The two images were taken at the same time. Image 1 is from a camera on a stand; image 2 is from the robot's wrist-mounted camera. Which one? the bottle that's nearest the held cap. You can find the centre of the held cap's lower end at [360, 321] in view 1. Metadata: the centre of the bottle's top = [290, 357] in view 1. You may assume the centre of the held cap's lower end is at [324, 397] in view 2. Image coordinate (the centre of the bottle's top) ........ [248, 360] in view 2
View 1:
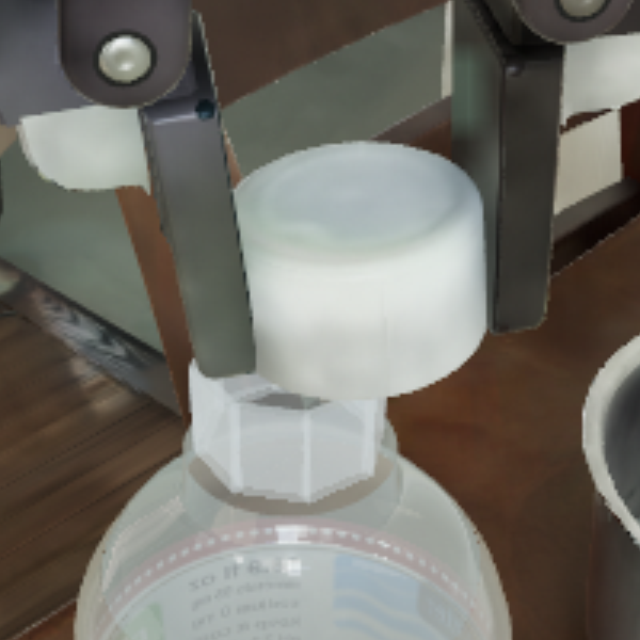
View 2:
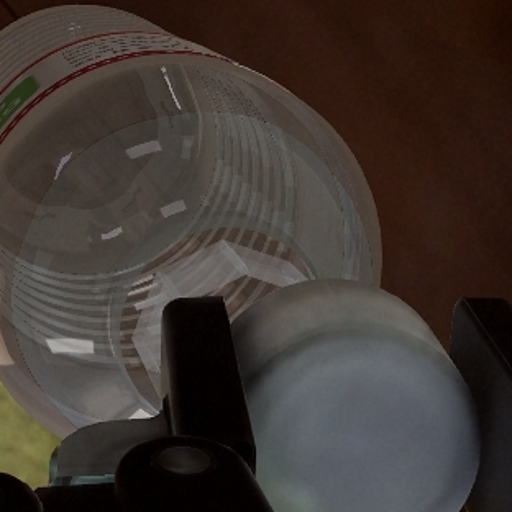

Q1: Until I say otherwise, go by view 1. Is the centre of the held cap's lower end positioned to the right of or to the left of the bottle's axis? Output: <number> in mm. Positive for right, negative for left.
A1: 8
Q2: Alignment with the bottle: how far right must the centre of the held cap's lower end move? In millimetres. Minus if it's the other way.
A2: -8
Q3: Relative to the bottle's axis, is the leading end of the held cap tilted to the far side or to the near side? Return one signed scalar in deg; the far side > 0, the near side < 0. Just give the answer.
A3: 3
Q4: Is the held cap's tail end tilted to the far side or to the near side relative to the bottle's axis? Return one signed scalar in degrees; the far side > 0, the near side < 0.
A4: -3
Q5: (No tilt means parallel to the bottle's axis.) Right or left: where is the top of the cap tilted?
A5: left
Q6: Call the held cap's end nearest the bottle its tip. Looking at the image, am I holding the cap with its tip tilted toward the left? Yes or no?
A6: No
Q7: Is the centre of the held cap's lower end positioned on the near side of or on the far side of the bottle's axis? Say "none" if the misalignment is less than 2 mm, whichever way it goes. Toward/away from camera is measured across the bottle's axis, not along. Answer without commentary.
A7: none
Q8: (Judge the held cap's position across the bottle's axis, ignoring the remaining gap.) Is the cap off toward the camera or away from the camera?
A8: toward the camera
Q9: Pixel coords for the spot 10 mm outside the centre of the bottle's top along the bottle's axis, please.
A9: [290, 287]
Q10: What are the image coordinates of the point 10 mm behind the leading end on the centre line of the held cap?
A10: [354, 249]
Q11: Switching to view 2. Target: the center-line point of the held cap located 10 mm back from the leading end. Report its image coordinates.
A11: [340, 429]
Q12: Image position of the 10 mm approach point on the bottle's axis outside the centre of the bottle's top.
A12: [267, 386]
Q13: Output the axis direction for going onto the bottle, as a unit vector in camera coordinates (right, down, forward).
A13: [-0.16, -0.18, 0.97]
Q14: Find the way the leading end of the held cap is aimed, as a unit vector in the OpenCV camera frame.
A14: [-0.05, -0.22, 0.97]
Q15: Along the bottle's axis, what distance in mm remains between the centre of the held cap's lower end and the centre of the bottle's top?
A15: 6 mm
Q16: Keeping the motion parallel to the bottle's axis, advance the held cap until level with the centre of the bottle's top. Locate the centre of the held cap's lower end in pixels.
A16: [310, 380]
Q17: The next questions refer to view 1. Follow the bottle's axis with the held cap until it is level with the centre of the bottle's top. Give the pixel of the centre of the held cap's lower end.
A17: [358, 365]
